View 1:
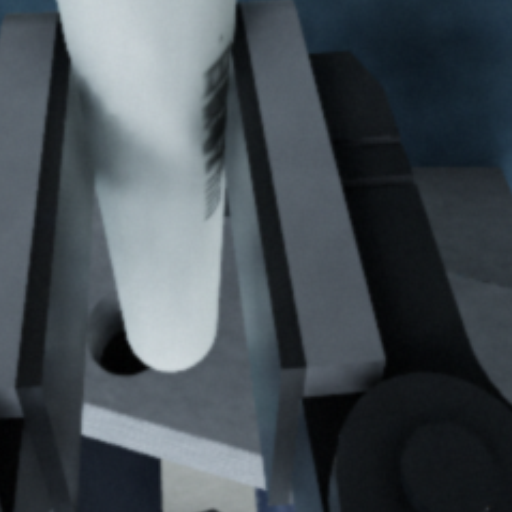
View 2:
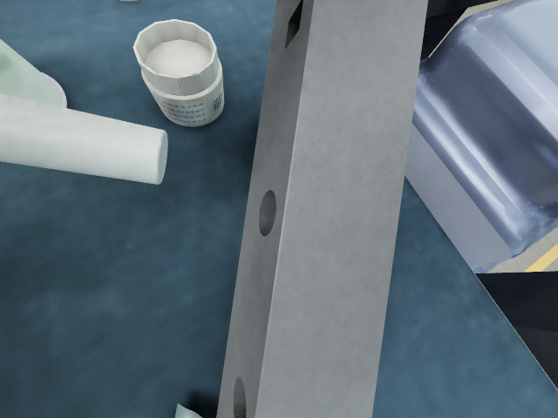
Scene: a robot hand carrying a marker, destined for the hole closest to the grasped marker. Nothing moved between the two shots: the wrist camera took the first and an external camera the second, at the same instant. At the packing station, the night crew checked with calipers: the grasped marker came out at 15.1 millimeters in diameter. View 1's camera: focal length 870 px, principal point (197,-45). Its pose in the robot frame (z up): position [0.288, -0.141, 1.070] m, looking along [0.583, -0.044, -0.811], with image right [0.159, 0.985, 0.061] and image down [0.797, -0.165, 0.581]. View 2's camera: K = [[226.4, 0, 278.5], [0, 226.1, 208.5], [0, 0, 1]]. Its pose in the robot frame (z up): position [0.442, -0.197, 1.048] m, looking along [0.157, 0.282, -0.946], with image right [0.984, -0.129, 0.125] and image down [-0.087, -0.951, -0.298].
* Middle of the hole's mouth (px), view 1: (127,331)
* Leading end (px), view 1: (171,323)
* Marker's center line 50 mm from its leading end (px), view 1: (162,197)
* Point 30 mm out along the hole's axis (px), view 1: (116,287)
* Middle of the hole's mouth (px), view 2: (266,213)
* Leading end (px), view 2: (163,158)
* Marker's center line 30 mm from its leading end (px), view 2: (22,132)
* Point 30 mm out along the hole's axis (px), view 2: (176,200)
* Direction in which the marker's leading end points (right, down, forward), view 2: [0.93, 0.13, 0.35]
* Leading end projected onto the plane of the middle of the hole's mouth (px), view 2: (275,180)
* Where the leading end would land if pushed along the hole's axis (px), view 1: (175,369)
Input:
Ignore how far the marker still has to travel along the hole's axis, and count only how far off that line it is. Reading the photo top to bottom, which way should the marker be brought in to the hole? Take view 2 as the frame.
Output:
Toward the bottom
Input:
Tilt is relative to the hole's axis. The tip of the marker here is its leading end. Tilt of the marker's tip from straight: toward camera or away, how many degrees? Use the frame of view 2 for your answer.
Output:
Toward, 2.5°
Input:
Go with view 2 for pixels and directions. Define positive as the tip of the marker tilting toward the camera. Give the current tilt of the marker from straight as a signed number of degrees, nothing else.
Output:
2.5
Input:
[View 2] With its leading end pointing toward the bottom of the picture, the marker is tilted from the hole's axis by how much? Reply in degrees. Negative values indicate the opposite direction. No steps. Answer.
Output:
-0.8
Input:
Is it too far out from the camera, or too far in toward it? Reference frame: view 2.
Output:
Too far in toward the camera, 4 mm.
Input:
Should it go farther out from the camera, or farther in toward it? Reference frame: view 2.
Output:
Farther out from the camera, 4 mm.
